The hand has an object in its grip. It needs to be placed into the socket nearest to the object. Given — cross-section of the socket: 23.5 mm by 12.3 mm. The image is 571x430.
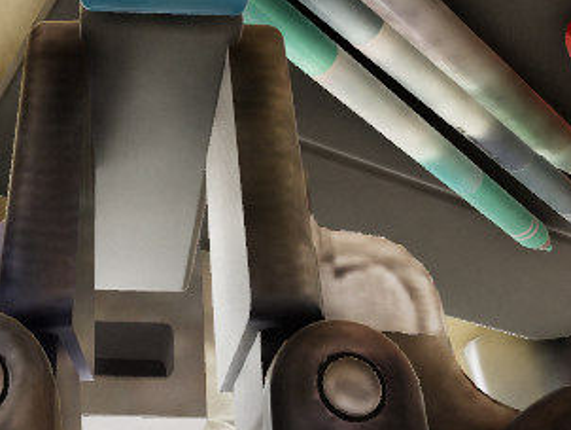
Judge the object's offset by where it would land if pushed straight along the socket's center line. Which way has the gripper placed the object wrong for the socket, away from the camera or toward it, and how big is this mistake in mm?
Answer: Away from the camera, 1 mm.
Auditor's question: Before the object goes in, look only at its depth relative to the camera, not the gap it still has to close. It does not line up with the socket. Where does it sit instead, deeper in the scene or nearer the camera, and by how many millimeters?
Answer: Deeper in the scene, 1 mm
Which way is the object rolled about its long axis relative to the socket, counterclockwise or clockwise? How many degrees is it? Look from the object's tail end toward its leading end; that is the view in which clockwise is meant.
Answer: 0°
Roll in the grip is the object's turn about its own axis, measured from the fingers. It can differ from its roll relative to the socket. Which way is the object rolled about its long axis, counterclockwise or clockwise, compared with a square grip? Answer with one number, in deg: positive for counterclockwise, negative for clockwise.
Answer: 0
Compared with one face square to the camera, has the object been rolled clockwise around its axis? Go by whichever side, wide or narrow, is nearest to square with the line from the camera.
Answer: no
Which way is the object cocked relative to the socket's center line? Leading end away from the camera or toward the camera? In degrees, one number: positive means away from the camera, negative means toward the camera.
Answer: -5
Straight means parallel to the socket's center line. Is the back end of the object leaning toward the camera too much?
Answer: No
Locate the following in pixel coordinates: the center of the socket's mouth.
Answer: (120, 348)
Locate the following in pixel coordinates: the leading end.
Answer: (137, 276)
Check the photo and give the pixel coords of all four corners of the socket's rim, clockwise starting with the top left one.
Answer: (67, 320), (173, 323), (174, 377), (63, 374)
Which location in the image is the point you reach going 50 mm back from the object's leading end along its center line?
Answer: (155, 69)
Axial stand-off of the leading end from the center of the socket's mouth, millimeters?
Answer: 34 mm
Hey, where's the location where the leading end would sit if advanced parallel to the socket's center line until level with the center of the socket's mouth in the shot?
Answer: (131, 344)
